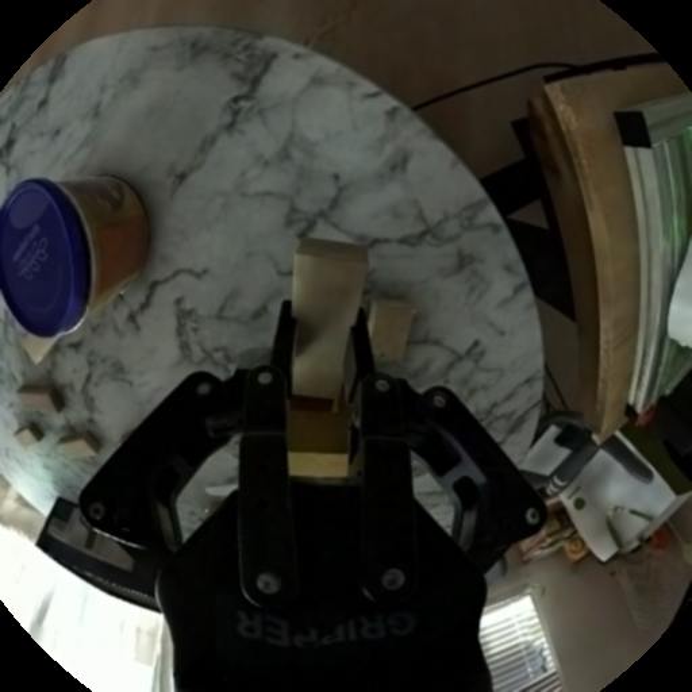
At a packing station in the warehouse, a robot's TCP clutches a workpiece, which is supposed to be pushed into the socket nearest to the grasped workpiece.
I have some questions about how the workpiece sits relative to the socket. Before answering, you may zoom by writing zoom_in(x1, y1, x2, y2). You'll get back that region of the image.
zoom_in(170, 220, 420, 470)
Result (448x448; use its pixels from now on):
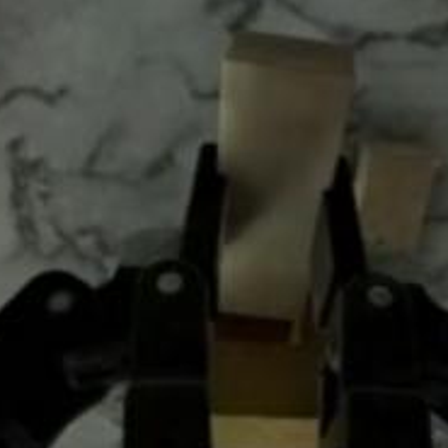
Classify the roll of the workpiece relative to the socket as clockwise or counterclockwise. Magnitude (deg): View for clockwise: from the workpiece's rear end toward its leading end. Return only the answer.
clockwise, 5°
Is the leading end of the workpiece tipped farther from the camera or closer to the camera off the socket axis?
closer
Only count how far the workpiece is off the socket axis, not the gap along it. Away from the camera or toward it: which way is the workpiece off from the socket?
away
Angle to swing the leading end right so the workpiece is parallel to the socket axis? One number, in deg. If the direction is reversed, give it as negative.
-1
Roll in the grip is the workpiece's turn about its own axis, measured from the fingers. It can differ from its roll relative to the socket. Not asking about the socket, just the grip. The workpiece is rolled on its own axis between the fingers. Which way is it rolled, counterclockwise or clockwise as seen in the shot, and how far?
Clockwise, 5°
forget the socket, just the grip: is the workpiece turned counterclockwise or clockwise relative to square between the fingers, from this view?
clockwise
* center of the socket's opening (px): (256, 318)
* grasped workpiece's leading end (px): (260, 297)
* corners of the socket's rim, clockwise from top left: (213, 294), (299, 299), (301, 343), (210, 339)
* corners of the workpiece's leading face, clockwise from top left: (220, 272), (304, 283), (301, 323), (213, 311)
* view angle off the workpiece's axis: 39°
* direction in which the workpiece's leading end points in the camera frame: [-0.15, 0.72, 0.68]
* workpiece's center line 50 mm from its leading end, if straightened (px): (280, 161)
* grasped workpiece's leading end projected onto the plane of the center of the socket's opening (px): (258, 310)
